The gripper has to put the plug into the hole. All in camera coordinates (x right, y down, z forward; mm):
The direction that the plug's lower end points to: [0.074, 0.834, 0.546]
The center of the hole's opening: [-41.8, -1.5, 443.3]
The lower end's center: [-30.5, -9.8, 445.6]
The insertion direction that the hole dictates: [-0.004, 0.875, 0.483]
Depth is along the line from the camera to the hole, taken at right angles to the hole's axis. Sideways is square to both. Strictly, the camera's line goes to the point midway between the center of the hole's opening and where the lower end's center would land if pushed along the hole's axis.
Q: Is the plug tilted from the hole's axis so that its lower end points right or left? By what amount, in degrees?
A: 5° right

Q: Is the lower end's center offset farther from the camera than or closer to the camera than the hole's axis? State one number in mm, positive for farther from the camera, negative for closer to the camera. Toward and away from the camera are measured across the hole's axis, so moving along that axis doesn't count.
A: 5.0

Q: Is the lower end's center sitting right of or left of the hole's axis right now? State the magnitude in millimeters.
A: 11.7 mm right

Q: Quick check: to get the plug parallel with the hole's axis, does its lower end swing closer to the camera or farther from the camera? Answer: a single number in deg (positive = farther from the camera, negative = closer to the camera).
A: -4
